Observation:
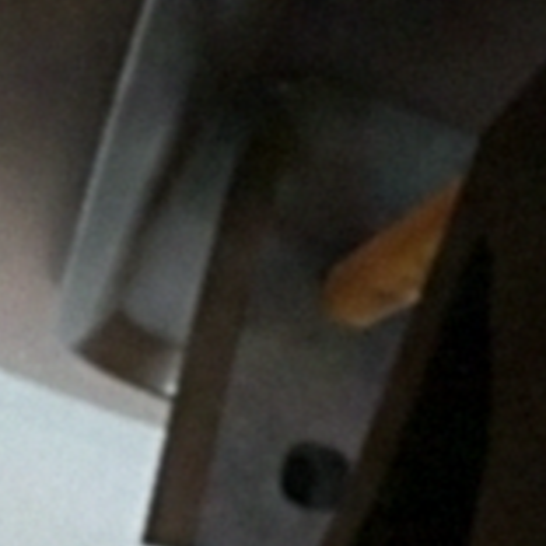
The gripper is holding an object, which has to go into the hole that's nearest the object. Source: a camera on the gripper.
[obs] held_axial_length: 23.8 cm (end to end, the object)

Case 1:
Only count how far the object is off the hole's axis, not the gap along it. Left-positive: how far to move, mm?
-0.7 mm

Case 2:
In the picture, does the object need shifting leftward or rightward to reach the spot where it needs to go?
It needs shifting rightward.

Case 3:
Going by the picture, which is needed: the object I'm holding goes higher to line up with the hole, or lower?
higher

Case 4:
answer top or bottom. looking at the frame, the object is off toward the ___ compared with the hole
bottom
